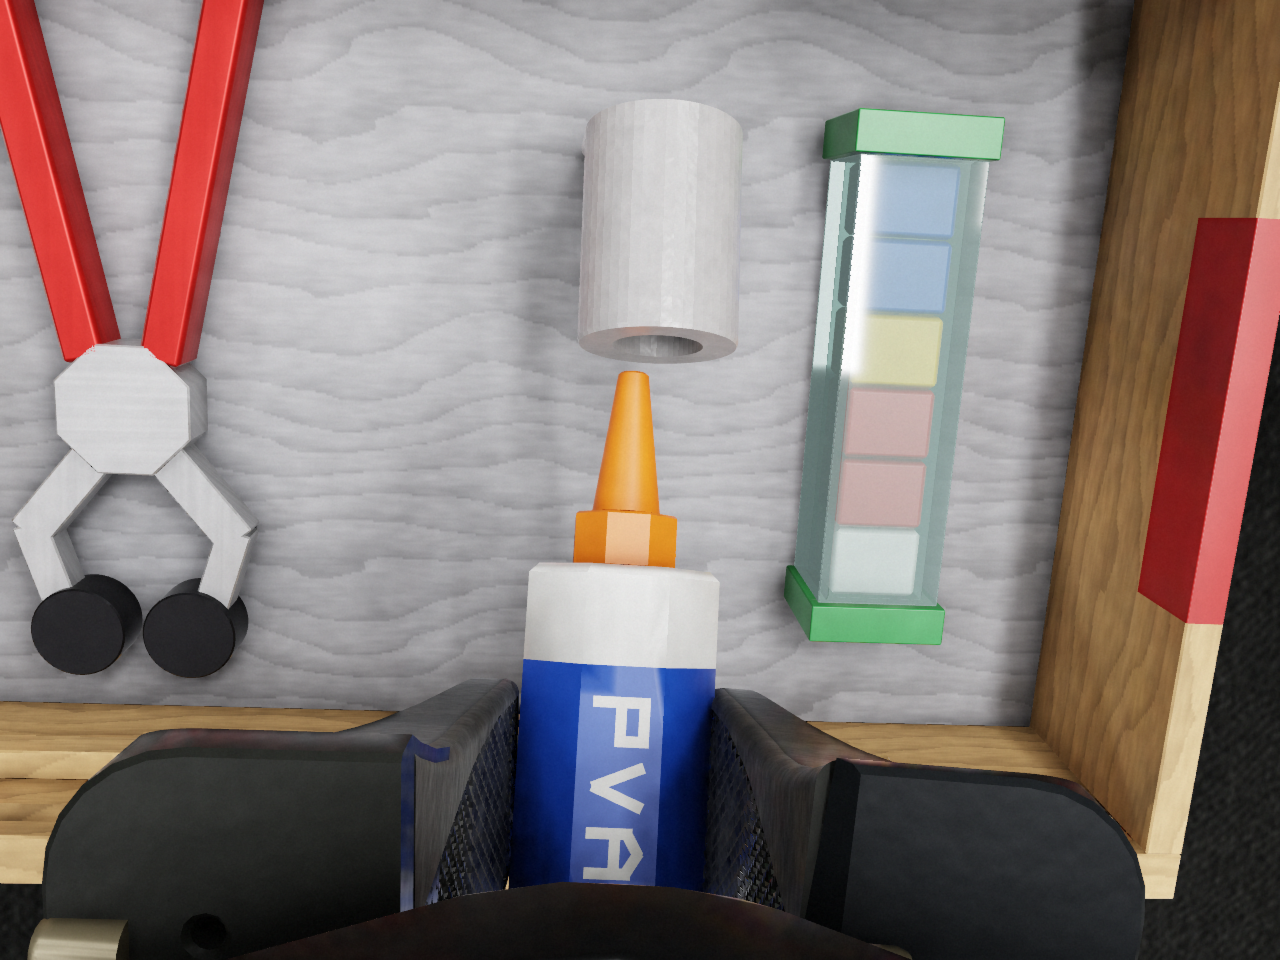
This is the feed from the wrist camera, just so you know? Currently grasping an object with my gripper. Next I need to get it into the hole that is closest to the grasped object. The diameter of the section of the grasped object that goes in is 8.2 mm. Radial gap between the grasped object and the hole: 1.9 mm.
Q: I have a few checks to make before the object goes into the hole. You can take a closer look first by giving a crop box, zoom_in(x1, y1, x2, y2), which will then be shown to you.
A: zoom_in(500, 280, 800, 580)
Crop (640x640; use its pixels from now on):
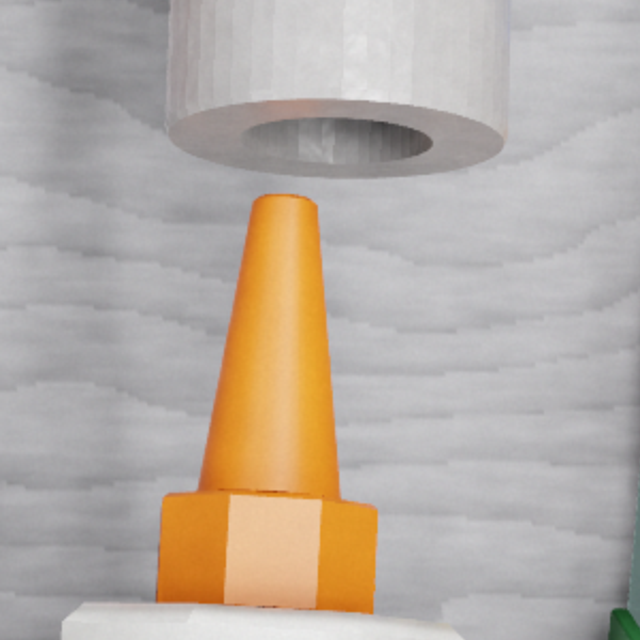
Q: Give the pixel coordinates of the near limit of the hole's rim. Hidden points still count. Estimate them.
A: (337,117)
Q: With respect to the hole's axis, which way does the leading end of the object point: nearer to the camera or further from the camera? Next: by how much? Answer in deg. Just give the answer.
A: 1° further
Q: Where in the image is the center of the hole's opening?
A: (336,141)
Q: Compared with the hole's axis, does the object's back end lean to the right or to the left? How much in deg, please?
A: 1° left
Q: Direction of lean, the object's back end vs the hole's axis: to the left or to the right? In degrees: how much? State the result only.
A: 1° left
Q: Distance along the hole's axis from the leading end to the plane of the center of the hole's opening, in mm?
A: 3.4 mm
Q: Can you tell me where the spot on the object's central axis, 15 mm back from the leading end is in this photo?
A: (272,438)
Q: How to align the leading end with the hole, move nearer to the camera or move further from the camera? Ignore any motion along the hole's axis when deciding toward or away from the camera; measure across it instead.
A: Nearer
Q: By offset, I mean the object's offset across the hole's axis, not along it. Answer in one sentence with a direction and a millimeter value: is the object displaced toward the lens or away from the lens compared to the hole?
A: It is displaced 1.5 mm away from the lens.
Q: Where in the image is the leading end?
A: (285,199)
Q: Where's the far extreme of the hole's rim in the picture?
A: (334,163)
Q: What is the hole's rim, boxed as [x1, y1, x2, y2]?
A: [239, 117, 432, 163]
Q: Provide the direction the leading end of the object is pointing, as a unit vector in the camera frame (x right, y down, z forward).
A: [0.05, -0.99, 0.13]
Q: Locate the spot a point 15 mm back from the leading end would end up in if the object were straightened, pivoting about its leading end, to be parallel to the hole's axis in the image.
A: (277,438)
